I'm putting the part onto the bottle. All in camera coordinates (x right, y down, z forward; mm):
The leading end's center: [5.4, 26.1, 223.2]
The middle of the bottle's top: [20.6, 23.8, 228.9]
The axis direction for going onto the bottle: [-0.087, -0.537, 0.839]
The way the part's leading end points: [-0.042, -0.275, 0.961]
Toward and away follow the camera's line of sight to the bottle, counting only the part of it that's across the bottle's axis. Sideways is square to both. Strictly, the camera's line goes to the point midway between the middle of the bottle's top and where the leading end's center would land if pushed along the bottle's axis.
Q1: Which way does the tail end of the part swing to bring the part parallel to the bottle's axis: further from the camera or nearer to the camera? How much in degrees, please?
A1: Further, 17°

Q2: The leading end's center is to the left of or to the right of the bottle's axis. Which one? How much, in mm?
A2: Left, 15.1 mm

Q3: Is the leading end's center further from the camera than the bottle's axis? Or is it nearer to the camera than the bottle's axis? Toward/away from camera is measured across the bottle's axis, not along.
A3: Nearer
